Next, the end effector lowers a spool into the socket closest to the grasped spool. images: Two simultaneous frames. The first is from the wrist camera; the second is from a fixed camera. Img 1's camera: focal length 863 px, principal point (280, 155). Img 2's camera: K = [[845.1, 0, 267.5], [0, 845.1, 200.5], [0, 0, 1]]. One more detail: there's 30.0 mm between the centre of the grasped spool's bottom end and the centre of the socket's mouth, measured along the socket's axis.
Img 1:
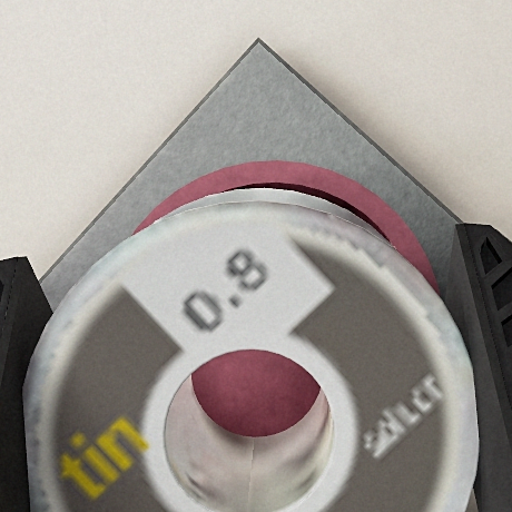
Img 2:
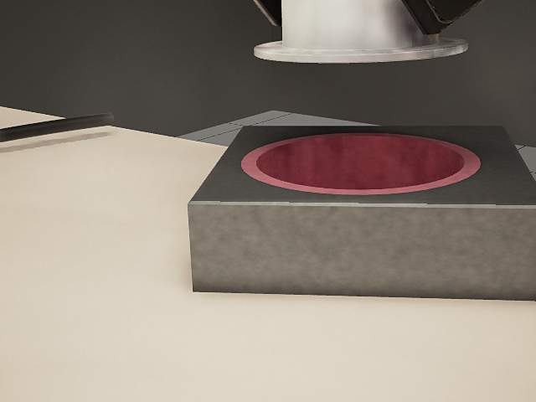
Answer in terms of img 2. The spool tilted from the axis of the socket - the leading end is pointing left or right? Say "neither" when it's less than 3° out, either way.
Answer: neither
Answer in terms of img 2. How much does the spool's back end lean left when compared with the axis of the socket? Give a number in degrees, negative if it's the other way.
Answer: 1
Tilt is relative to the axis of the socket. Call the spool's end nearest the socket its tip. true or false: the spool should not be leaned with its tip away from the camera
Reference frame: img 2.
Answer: false
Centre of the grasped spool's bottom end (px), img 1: (257, 369)
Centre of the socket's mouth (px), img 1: (270, 333)
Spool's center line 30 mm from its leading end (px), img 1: (253, 433)
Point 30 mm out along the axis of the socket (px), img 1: (258, 369)
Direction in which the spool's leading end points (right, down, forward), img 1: [-0.01, -0.01, 1.00]
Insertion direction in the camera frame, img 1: [0.05, 0.02, 1.00]
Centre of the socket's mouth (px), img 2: (359, 159)
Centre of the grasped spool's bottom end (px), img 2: (359, 53)
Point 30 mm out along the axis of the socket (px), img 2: (359, 53)
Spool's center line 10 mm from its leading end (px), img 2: (359, 16)
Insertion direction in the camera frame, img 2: [0.03, 0.95, 0.31]
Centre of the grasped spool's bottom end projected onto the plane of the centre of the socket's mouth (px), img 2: (359, 159)
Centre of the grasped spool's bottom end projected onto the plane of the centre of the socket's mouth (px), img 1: (269, 333)
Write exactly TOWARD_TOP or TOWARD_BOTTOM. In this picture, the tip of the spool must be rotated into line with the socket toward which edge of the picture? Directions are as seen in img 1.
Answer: TOWARD_BOTTOM
